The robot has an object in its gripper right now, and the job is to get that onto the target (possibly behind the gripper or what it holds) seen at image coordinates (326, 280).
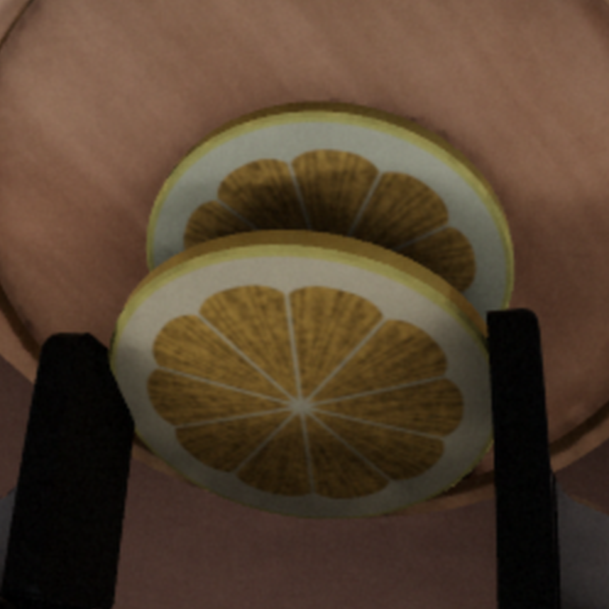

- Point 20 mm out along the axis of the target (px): x=308, y=371
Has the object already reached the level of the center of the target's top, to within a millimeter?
No
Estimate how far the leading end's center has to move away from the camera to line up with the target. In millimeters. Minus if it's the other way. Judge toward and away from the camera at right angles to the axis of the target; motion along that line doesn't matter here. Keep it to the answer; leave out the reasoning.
-9
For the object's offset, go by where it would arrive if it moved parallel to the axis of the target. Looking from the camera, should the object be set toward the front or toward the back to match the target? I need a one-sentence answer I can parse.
It should be set toward the front.
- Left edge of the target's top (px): x=144, y=244
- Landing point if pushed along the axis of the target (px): x=317, y=322
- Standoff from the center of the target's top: 15 mm
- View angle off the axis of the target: 39°
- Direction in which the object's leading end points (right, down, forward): [0.16, -0.46, 0.88]
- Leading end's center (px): x=305, y=386
